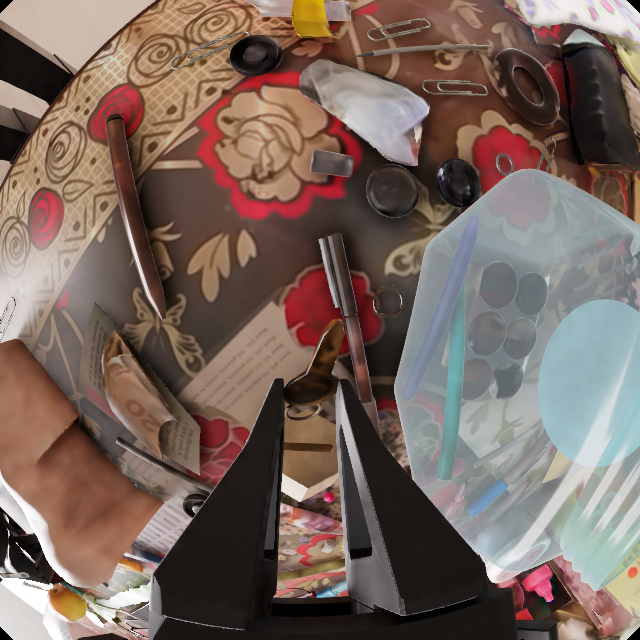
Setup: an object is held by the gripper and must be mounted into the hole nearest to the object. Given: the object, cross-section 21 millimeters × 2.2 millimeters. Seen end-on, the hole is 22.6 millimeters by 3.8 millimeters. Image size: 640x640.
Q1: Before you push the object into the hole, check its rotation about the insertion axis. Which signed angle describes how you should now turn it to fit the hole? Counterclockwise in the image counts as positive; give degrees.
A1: -12°
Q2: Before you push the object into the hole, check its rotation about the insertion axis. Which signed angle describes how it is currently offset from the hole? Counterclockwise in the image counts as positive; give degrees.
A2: +12°
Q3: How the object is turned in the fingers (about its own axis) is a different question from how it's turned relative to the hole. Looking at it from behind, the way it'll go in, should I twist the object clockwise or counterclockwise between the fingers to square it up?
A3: clockwise
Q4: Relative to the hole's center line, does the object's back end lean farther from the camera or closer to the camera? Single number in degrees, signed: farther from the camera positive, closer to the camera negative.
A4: 7
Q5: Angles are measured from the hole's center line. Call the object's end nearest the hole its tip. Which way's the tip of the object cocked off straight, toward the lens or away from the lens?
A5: Toward
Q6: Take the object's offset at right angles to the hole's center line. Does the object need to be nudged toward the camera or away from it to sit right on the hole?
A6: Toward it
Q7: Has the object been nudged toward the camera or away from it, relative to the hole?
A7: Away from it
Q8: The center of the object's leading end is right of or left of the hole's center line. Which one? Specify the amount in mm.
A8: 6.2 mm left
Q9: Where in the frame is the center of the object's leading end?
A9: (299, 419)
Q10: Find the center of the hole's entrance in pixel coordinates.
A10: (307, 447)
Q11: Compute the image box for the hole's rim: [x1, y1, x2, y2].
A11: [281, 442, 333, 451]
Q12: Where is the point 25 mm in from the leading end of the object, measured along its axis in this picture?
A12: (313, 384)
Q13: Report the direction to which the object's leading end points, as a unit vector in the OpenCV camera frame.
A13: [-0.24, 0.74, 0.63]
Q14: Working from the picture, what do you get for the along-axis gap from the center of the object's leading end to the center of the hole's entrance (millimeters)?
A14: 11.1
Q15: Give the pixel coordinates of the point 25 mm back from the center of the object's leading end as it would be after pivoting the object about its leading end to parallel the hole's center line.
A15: (305, 390)
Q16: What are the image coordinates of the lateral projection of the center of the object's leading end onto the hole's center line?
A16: (310, 438)
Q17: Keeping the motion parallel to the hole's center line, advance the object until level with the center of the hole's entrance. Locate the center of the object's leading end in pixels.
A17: (297, 429)
